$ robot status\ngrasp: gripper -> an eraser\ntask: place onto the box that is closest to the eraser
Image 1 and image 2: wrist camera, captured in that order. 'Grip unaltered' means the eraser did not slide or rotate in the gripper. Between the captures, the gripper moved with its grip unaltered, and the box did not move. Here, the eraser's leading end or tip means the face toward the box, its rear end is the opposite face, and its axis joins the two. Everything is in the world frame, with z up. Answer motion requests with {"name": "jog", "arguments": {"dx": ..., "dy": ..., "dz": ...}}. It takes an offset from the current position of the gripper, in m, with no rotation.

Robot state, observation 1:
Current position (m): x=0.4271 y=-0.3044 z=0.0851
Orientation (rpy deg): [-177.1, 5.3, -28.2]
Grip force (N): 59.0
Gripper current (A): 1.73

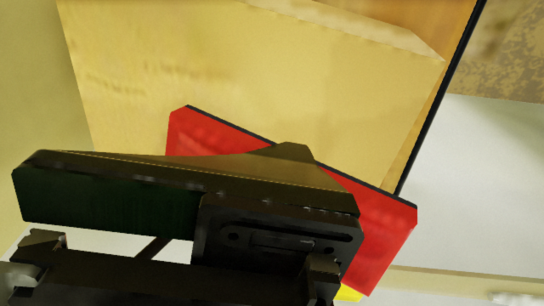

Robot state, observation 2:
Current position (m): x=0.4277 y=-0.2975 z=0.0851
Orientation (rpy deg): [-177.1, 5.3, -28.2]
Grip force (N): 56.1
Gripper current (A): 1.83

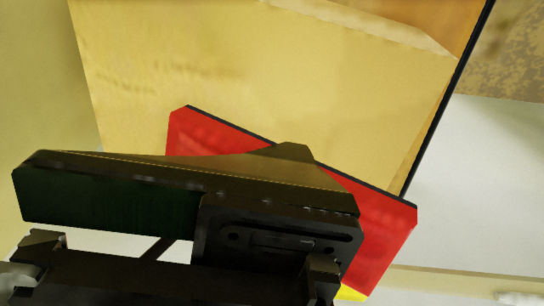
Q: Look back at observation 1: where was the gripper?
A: x=0.4271 y=-0.3044 z=0.0851
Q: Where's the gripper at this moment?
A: x=0.4277 y=-0.2975 z=0.0851
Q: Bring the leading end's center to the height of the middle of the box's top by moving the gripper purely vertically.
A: {"name": "jog", "arguments": {"dx": 0.0000, "dy": 0.0000, "dz": -0.0419}}
